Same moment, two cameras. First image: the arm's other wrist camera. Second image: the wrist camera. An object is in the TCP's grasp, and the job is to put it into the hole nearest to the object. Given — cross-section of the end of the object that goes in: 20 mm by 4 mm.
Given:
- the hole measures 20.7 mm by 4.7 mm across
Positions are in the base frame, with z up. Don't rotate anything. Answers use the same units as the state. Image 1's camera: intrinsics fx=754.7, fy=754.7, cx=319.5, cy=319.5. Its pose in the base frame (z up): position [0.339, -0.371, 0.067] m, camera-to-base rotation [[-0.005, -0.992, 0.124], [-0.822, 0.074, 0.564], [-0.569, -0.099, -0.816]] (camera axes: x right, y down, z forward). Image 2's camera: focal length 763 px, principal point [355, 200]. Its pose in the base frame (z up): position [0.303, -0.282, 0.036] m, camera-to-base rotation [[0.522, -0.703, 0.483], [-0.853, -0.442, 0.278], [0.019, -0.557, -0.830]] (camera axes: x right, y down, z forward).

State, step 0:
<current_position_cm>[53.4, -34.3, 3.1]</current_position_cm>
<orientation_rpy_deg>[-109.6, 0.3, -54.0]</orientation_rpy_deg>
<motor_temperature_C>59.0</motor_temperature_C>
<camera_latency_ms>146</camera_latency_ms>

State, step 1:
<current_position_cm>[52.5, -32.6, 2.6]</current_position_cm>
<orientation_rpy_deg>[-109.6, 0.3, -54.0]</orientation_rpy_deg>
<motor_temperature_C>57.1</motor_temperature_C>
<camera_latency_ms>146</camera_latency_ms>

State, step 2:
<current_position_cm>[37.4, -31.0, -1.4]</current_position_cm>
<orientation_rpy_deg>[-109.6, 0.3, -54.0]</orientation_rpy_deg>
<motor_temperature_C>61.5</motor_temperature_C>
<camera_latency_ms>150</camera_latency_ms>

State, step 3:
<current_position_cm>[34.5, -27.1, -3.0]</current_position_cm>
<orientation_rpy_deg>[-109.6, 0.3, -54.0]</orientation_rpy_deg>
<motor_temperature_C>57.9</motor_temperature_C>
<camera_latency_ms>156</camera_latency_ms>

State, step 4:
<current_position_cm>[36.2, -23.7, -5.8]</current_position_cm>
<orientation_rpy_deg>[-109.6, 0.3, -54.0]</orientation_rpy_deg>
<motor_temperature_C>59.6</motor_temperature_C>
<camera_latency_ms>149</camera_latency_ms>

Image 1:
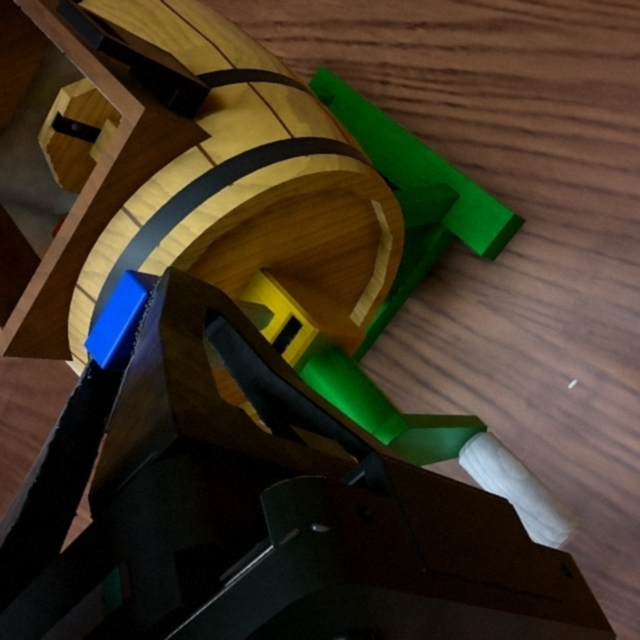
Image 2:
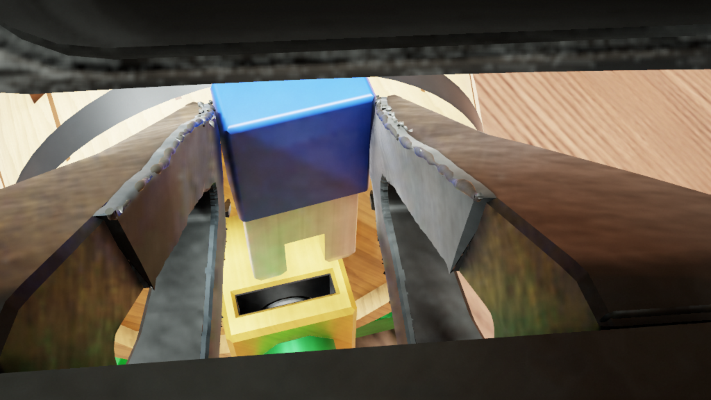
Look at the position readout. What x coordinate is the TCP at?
36.2 cm

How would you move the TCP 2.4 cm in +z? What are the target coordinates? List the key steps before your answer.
Now at [36.2, -23.7, -5.8]
Move by [0.0, 0.0, 2.4]
x: 36.2 + 0.0 = 36.2
y: -23.7 + 0.0 = -23.7
z: -5.8 + 2.4 = -3.4
Answer: [36.2, -23.7, -3.4]

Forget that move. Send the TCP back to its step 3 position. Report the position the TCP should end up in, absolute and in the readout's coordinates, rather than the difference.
[34.5, -27.1, -3.0]

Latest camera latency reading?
149 ms
